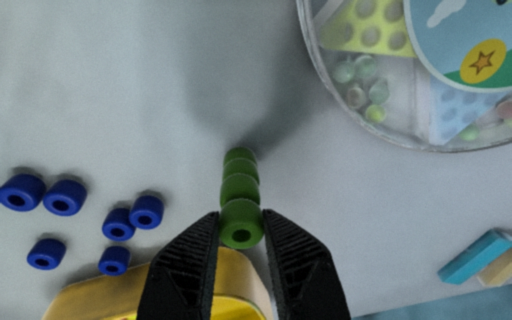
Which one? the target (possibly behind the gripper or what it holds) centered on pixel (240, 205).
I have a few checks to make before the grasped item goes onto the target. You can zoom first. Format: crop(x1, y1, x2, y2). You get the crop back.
crop(180, 160, 280, 260)
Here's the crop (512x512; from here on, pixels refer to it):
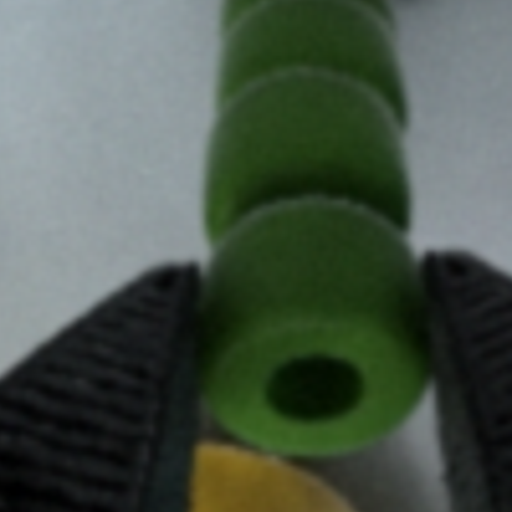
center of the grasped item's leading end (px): [311, 268]
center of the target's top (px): [309, 234]
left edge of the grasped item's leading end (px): [206, 274]
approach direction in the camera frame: [-0.09, -0.58, 0.81]
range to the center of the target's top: 18.7 cm
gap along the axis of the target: 6.3 mm
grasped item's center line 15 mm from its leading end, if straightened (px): [317, 362]
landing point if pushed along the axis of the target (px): [309, 233]
